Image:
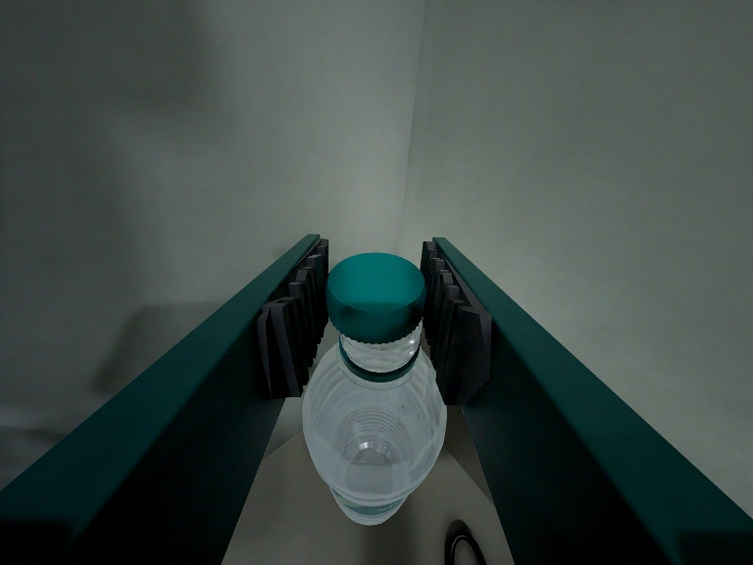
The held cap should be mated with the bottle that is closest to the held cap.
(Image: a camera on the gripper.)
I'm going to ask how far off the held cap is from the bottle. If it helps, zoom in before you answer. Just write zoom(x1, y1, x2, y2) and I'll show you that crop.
zoom(280, 260, 440, 420)
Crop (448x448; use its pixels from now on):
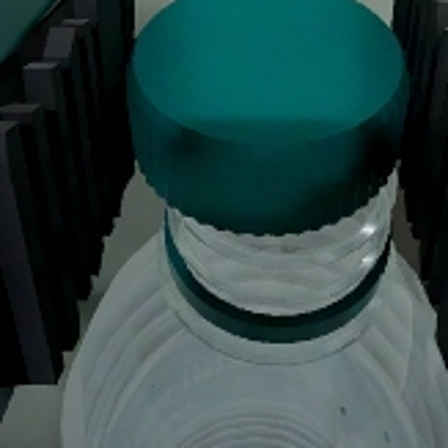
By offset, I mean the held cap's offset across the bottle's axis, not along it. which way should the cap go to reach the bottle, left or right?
right
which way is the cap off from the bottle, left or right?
left
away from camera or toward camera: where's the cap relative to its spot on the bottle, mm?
away from camera, 2.8 mm
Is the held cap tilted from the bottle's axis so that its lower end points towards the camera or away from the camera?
towards
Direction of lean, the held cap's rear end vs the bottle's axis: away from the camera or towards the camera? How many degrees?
away, 3 degrees
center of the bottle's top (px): (282, 161)
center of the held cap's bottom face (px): (266, 127)
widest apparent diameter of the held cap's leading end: 267 px
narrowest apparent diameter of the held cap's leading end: 189 px
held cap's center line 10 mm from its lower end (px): (267, 63)
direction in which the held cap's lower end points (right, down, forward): [-0.02, 0.78, 0.62]
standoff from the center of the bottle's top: 2.9 mm
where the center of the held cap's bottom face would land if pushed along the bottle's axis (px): (265, 143)
